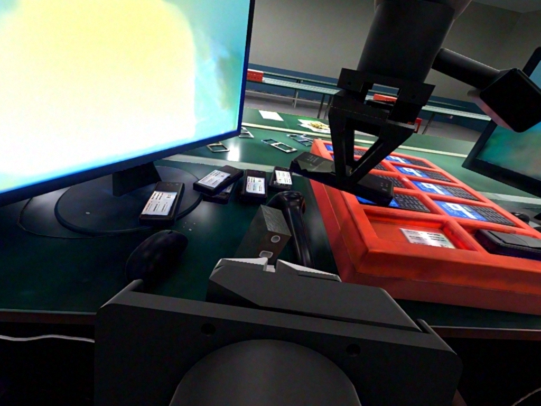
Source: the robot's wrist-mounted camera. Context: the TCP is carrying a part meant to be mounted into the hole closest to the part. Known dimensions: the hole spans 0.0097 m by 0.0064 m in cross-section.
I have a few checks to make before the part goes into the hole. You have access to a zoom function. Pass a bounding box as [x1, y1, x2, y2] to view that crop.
[230, 200, 330, 300]
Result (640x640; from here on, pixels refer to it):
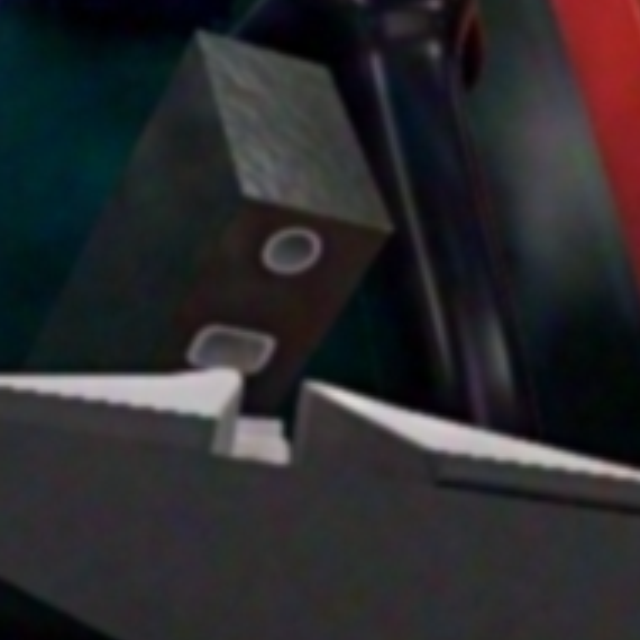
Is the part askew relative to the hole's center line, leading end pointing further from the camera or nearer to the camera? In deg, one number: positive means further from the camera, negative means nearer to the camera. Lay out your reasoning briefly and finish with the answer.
If it were straight, the part would be seen about 52° from end-on
It's seen about 35° from end-on
Its tail end leans 52 - 35 = 17° nearer to the camera, so its leading end points further from the camera
Answer: 17
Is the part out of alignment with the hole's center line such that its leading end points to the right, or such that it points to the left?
right
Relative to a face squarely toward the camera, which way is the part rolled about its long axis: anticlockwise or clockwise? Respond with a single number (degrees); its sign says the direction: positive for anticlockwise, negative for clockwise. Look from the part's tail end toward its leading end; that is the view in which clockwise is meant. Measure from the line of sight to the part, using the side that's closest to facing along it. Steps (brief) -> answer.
Across its leading end, its midline runs from (228, 421) to (281, 424)
Square to the camera, that would run from (228, 421) to (281, 424)
So it's rolled about 0°
Answer: 0
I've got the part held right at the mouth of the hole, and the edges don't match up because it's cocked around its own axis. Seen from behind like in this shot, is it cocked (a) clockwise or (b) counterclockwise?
b
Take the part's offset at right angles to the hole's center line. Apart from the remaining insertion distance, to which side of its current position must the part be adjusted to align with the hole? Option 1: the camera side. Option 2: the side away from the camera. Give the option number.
2
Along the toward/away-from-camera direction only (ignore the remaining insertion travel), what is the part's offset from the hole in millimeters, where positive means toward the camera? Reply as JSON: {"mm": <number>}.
{"mm": 6.3}
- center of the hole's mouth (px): (231, 350)
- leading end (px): (254, 422)
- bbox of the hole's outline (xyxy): [195, 331, 266, 369]
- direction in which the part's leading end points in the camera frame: [0.03, -0.32, 0.95]
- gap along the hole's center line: 18.2 mm
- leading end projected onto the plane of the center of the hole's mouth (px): (229, 319)
